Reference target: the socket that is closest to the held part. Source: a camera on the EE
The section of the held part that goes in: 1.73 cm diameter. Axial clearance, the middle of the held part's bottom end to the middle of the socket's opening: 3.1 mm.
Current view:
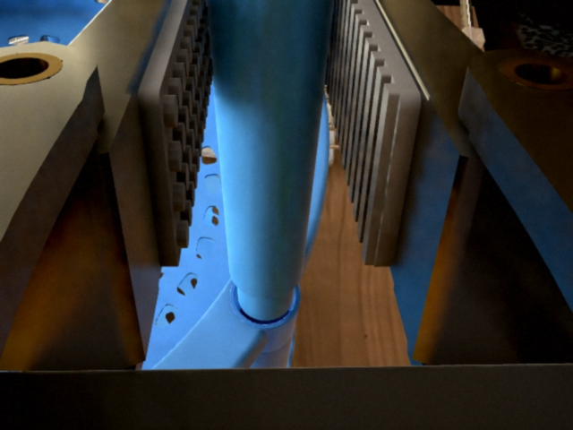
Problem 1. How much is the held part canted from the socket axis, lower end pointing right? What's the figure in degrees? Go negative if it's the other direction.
+1

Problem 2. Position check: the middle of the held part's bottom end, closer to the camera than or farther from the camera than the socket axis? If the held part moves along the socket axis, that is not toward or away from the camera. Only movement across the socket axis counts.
Closer

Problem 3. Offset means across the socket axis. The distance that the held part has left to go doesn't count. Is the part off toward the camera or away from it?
toward

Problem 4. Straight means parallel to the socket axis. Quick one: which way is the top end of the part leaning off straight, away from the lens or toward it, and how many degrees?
Away from the lens, 7°

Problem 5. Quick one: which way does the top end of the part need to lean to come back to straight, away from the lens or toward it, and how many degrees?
Toward the lens, 7°
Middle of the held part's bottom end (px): (265, 296)
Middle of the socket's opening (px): (265, 294)
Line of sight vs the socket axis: 20°
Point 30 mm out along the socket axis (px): (266, 255)
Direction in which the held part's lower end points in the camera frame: [-0.04, 0.58, 0.81]
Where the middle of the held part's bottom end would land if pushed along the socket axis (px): (265, 299)
